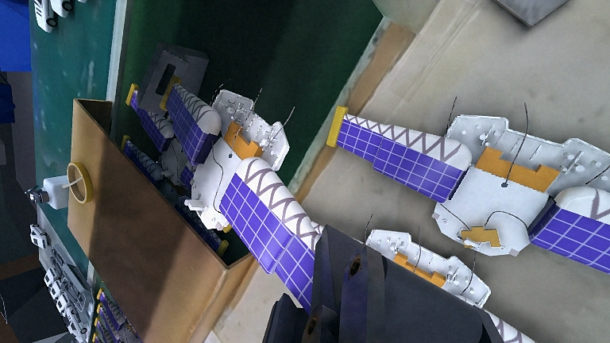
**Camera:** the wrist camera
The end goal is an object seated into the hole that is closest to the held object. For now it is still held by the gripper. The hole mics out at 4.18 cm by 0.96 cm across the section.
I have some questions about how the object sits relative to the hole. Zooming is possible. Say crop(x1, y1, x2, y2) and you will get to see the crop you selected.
crop(90, 0, 260, 170)
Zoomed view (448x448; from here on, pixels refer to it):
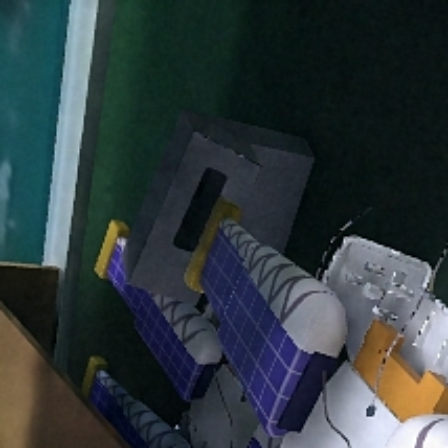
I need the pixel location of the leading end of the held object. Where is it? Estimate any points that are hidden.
[209, 241]
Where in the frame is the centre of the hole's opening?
[199, 211]
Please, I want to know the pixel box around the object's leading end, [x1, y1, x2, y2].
[181, 194, 237, 285]
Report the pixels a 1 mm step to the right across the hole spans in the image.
2.3
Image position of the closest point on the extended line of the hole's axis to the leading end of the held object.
[212, 243]
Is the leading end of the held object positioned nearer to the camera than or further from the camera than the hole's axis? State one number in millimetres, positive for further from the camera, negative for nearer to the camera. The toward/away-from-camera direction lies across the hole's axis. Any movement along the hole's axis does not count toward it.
-1
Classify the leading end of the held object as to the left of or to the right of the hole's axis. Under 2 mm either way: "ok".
ok
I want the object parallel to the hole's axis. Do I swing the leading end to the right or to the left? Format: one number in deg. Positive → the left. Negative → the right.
-7
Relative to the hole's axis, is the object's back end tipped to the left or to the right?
Right
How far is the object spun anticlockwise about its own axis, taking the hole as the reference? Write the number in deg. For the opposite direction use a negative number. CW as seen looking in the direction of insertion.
-1
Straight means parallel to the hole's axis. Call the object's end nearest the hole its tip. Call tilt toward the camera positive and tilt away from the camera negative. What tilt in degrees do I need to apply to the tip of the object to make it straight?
+3°
